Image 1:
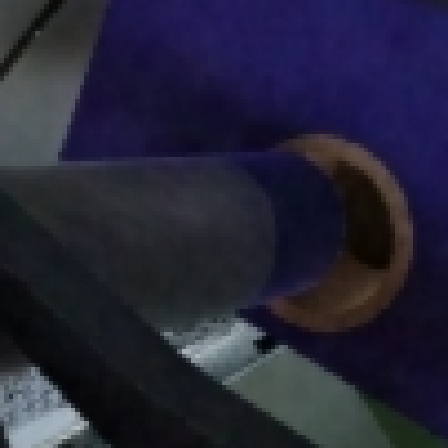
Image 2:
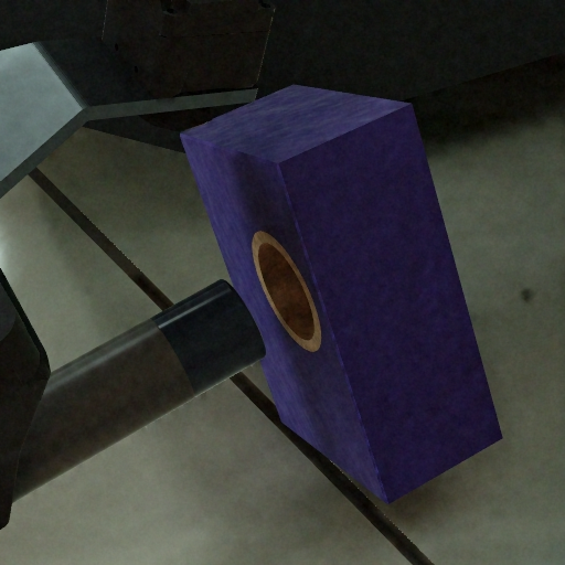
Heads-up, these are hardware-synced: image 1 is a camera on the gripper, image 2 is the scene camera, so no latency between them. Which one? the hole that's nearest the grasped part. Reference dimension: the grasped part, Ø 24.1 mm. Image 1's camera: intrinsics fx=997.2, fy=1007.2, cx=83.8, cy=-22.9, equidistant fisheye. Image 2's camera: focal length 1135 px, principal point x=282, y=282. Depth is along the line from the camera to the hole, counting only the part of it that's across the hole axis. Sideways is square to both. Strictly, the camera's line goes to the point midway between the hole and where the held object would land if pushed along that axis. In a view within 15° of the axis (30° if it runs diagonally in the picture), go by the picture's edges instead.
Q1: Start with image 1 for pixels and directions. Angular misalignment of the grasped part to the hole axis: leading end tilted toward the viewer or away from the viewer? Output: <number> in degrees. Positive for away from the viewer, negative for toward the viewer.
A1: -1
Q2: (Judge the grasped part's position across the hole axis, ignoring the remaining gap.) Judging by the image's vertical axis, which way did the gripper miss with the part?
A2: Up
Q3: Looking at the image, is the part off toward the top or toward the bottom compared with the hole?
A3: It's off toward the top of the image.
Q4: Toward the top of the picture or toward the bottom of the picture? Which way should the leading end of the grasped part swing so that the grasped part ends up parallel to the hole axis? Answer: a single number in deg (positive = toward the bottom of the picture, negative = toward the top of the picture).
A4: -5
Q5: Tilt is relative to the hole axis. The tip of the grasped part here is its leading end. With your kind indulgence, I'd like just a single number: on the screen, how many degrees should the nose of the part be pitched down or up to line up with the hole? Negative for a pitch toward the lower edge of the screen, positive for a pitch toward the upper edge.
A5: +5°
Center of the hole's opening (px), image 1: x=319, y=234
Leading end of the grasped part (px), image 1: x=281, y=222
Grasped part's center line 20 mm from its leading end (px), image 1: x=215, y=234
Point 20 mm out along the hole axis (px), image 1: x=267, y=256
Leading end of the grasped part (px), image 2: x=243, y=317
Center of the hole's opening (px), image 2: x=285, y=291
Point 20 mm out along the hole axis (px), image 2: x=220, y=324
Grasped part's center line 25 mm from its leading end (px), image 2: x=161, y=363
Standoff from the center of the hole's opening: 13 mm
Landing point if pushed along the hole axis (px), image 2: x=283, y=298
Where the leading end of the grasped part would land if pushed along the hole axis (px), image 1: x=313, y=210
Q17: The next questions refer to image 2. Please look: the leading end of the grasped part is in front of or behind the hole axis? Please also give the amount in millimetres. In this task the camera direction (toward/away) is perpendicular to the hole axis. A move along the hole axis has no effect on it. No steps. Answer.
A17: 4 mm behind
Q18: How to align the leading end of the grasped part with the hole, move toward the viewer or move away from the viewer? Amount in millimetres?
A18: 4 mm toward
